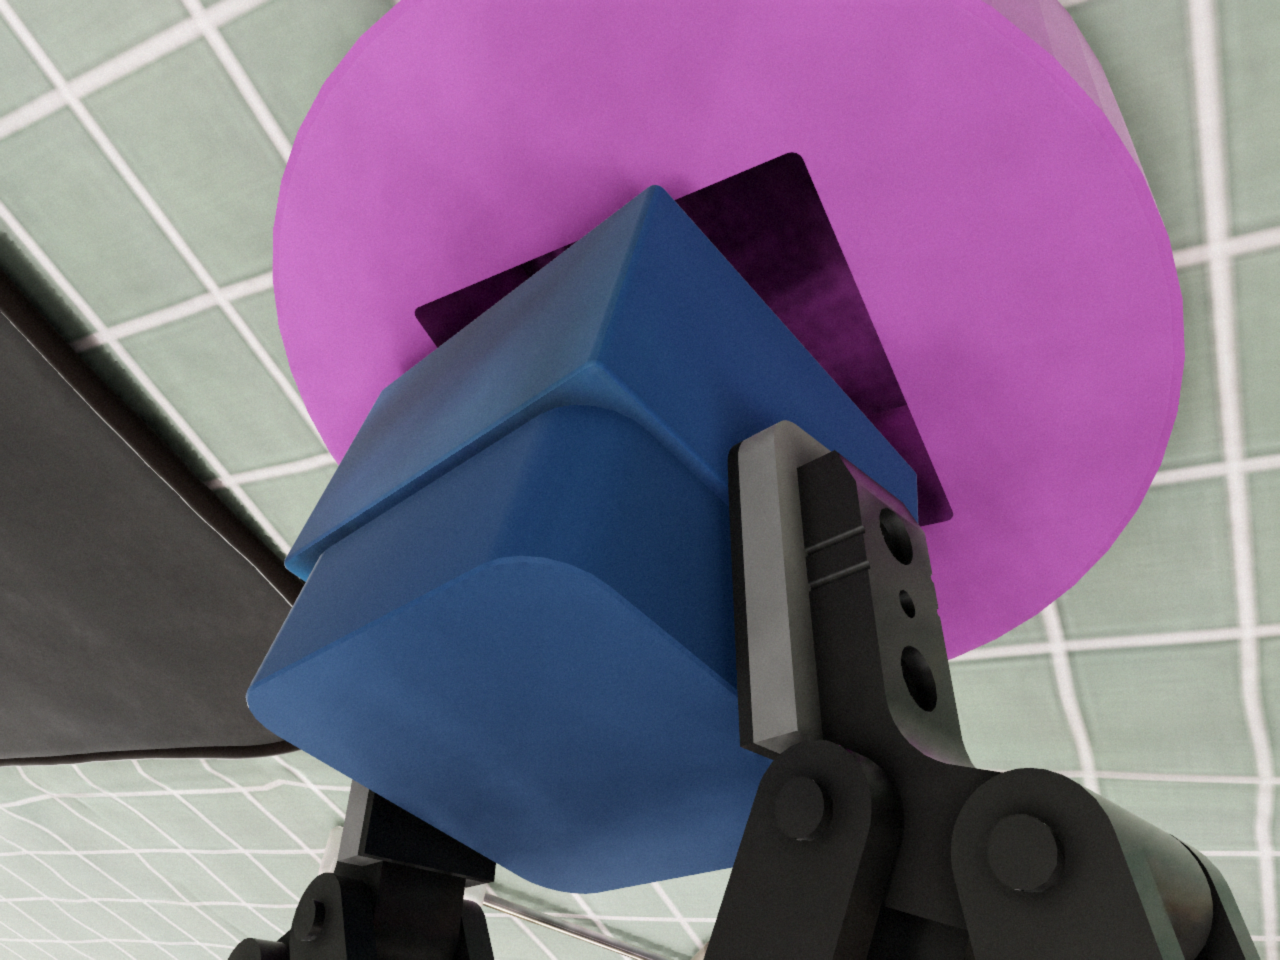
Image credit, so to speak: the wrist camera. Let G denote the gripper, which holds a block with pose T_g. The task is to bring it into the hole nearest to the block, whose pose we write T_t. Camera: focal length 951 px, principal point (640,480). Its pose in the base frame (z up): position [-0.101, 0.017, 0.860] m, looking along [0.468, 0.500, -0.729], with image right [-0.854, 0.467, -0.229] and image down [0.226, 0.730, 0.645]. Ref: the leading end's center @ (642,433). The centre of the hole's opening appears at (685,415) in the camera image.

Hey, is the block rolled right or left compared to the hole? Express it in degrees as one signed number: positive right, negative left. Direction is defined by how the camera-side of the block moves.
-13
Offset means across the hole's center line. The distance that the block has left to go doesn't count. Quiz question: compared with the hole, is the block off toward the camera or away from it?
Away from it
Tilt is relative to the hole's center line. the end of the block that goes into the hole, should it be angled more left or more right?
right
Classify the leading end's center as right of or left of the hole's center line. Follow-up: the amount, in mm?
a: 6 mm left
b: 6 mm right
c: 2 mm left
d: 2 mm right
a
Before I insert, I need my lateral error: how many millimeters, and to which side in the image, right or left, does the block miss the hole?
6 mm, left
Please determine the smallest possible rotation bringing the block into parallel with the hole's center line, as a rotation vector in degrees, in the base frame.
[5, 1, 0]
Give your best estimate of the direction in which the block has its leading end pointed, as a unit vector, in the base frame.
[0.01, -0.08, -1.00]
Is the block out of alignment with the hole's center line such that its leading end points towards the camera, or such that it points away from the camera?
Towards
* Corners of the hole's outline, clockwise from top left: (410,310), (798,148), (956,519), (611,589)
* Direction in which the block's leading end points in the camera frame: [0.18, -0.70, 0.69]
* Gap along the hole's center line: 3 mm
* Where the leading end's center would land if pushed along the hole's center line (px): (646,420)
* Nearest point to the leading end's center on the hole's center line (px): (681,427)
